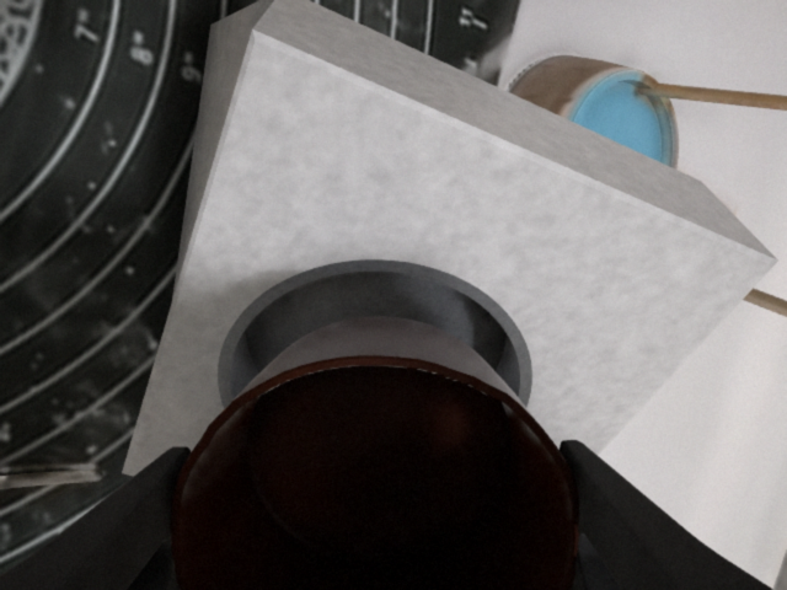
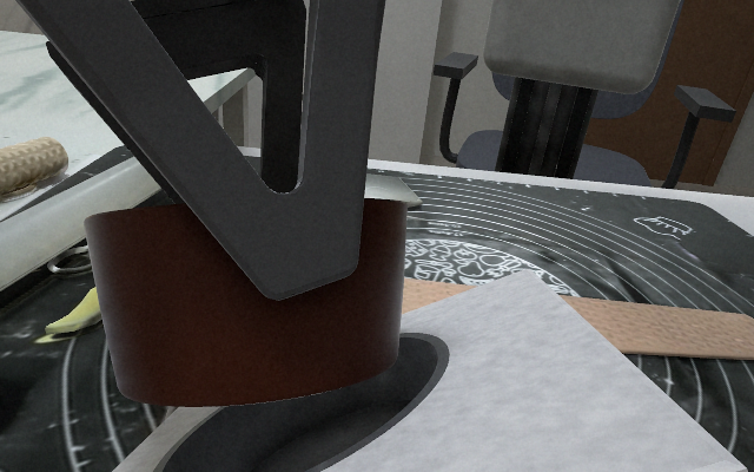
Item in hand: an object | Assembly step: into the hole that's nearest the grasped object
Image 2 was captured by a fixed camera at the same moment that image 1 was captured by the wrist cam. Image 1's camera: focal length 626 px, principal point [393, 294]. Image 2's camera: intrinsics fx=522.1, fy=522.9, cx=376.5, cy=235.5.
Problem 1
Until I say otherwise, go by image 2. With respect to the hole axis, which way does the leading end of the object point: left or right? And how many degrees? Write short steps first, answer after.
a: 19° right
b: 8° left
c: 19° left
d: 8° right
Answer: Leading end at [265, 367]
10 mm back along its center line: [262, 319]
If it were straight, that would be at [247, 323]
The difference has a component of 16.3 px right
At about 4.98 px/mm, that's 16.3 / 4.98 = 3.3 mm
Its rear end leans asin(3.3 / 10) = 19° that way, so its leading end points left
=> c
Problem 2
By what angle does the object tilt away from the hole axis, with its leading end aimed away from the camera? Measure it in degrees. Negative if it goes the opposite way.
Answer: -1
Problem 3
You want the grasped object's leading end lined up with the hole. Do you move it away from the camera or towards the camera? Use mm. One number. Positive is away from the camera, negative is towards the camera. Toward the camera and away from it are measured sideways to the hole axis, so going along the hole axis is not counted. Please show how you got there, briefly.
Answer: Image 2: leading end at [265, 367], hole at [303, 403]
Image 1: leading end at [379, 444], hole at [375, 392]
Let g be the gap along the axis, d the offset away from image 2's camera, and s the offset to the right in image 2
s ≈ -4.2 mm
In image 2 it looks 10.0 mm out along the axis: 0.95 g + 0.31 d + 0.01 s = 10.0
In image 1 it looks 1.0 mm across the axis (right is positive): -1.0 d - 0.01 s = 1.0
Solving: g = 10.9 mm, d = -1.0 mm
=> 1.0
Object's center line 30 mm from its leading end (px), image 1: [376, 540]
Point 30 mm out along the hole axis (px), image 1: [373, 512]
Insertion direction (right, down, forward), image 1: [-0.01, -0.57, 0.82]
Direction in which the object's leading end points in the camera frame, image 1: [0.00, -0.27, 0.96]
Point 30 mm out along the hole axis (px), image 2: [248, 274]
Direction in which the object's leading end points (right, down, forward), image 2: [0.07, 1.00, -0.02]
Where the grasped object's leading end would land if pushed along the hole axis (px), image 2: [285, 413]
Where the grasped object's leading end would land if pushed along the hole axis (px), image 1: [380, 406]
